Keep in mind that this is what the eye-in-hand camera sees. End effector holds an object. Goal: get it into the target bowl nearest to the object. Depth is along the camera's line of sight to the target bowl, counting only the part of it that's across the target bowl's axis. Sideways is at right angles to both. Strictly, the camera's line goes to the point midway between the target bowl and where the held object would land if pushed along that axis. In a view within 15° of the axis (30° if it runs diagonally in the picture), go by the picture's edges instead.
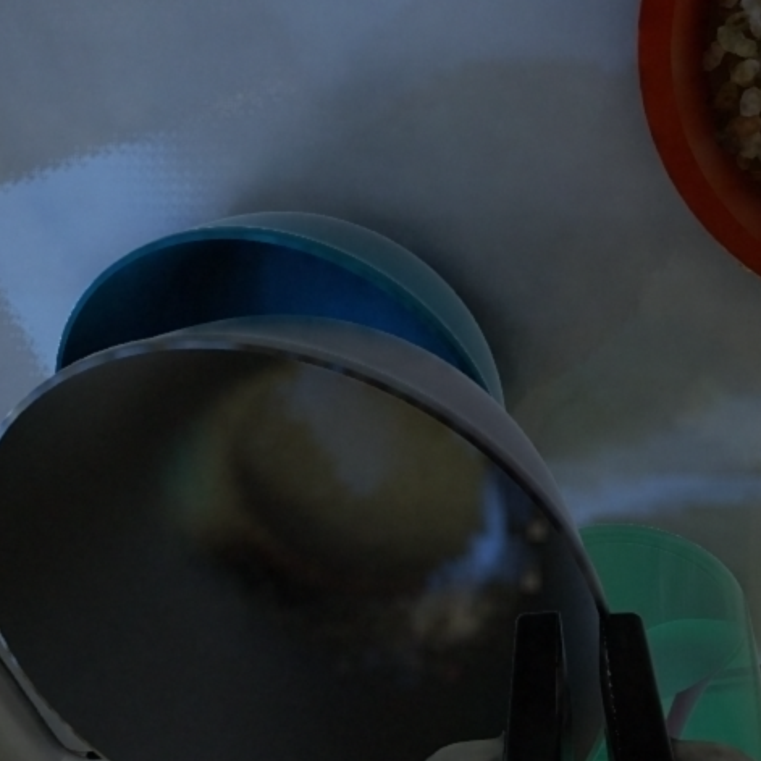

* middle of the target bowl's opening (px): (271, 452)
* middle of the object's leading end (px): (353, 477)
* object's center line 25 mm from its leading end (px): (317, 546)
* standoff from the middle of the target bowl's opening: 3.0 mm
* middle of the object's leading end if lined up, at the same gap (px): (266, 459)
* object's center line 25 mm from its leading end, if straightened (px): (314, 547)
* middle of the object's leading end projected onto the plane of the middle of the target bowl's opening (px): (357, 469)
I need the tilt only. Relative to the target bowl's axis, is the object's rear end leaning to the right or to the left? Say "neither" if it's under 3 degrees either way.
neither
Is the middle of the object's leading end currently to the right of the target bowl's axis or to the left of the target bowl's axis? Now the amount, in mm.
18.9 mm right
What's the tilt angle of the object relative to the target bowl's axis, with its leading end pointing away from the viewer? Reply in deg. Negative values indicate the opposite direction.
1
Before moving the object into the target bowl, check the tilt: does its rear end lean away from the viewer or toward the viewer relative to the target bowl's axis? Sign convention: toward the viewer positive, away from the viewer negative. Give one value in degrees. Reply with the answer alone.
1
